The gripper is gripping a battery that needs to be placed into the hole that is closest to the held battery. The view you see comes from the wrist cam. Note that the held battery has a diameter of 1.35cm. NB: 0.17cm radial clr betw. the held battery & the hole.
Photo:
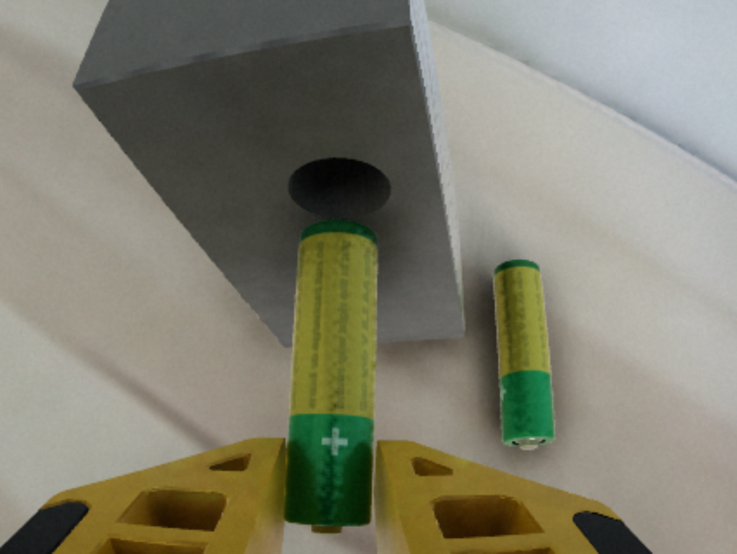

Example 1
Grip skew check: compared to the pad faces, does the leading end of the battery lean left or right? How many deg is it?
right, 2°
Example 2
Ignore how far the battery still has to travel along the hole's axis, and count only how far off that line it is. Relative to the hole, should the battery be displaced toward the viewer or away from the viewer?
Toward the viewer
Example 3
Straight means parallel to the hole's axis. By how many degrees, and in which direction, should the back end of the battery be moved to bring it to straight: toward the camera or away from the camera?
7°, toward the camera
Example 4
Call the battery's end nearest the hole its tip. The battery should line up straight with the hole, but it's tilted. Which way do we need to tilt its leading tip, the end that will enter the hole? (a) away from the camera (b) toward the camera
a
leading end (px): (338, 232)
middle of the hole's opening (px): (339, 189)
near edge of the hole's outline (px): (340, 157)
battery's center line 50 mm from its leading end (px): (326, 530)
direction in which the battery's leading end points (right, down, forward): [0.04, -0.93, 0.36]
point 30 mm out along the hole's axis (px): (331, 365)
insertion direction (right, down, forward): [0.05, -0.88, 0.47]
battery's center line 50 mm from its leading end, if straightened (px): (324, 530)
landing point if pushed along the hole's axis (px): (339, 221)
